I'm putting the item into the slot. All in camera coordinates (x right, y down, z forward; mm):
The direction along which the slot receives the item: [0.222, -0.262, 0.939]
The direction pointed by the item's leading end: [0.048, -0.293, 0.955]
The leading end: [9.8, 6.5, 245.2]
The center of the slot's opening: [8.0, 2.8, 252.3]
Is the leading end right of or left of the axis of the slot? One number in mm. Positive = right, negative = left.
3.4
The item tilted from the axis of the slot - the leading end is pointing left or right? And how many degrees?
left, 10.1°
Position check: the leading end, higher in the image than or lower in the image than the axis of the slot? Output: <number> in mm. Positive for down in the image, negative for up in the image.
1.7
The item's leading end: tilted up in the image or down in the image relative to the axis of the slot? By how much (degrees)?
up, 1.4°
